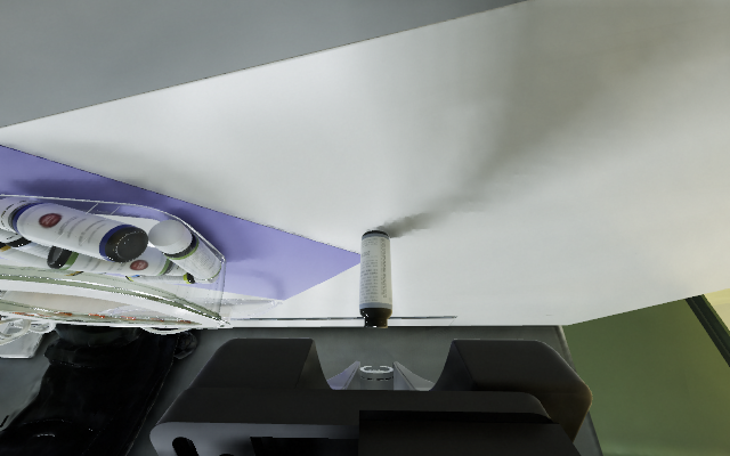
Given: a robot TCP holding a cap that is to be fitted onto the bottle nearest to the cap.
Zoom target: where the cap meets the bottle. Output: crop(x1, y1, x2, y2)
crop(320, 290, 440, 410)
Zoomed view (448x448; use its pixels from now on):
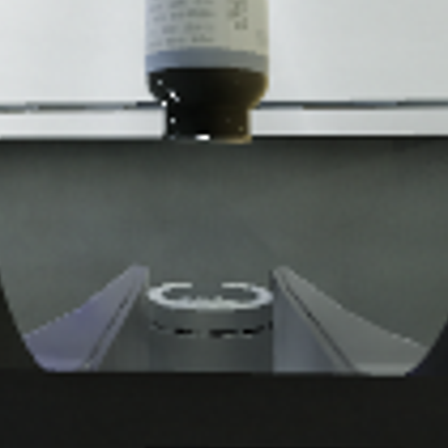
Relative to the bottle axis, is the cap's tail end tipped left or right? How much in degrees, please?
0 degrees
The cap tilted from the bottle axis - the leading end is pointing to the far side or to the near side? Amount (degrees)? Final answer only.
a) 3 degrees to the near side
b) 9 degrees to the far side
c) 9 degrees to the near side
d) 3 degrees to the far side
c
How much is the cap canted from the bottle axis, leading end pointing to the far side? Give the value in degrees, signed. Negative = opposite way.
-9
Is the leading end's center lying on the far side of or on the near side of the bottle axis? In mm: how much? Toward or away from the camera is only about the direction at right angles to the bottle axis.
Hard to tell from this view: somewhere between 7 mm to the near side and 21 mm to the far side. I'd look again from closer, or from another side.
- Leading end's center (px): (210, 294)
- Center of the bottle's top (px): (207, 138)
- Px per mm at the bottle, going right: 5.5
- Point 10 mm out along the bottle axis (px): (207, 199)
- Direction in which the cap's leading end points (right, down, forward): [0.01, -0.93, 0.36]
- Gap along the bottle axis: 24 mm
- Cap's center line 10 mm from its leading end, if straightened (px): (210, 366)
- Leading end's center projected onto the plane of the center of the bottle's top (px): (209, 136)
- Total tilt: 9 degrees
